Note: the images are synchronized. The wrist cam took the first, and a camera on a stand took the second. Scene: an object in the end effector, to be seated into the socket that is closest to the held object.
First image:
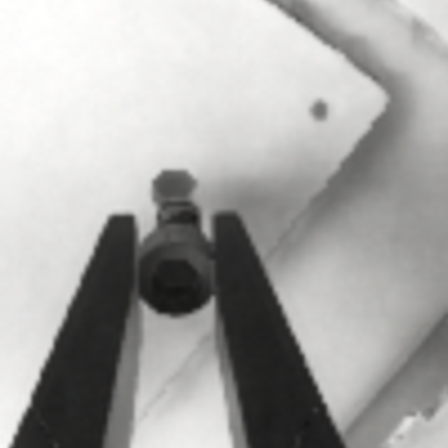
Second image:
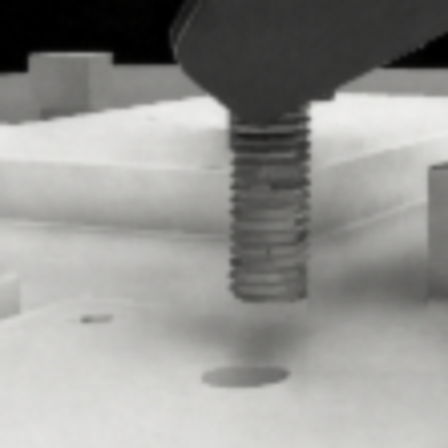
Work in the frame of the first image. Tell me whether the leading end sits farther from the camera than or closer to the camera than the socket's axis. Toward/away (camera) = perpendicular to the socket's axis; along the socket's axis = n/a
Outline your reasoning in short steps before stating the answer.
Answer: The first image: leading end at (178, 217), socket at (174, 191)
The second image: leading end at (268, 294), socket at (245, 374)
Let g be the gap along the axis, d the offset away from the first image's camera, and s the offset to the right in the first image
s ≈ 0.4 mm
In the first image it looks 4.7 mm out along the axis: 0.27 g + 0.96 d = 4.7
In the second image it looks 7.9 mm out along the axis: 0.96 g + 0.02 d + 0.28 s = 7.9
Solving: g = 8.1 mm, d = 2.6 mm
Final answer: Farther
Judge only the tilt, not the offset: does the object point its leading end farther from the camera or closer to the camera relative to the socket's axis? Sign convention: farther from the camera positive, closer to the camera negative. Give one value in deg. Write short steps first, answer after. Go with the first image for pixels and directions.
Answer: If it were straight, the object would be seen about 18° from end-on
It's seen about 20° from end-on
Its back end leans 20 - 18 = 2° farther from the camera, so its leading end points closer to the camera
Final answer: -2
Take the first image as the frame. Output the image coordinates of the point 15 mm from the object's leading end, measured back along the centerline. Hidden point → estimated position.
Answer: (177, 247)
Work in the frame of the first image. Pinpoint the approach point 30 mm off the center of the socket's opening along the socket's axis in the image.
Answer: (176, 243)
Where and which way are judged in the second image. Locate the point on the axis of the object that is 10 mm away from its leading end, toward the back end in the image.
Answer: (270, 197)
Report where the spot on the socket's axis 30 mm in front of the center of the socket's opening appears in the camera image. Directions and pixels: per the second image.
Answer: (237, 81)
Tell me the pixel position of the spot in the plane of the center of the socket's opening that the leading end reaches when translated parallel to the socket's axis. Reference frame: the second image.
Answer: (270, 371)
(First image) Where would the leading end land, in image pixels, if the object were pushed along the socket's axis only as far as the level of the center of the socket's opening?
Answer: (177, 204)
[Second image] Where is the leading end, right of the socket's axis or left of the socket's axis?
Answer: Right
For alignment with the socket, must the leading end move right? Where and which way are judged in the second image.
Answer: No
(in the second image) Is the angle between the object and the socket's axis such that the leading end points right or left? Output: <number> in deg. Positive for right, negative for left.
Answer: -2
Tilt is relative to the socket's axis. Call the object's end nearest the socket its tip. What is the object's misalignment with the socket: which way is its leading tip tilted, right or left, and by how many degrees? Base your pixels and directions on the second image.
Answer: Left, 2 degrees
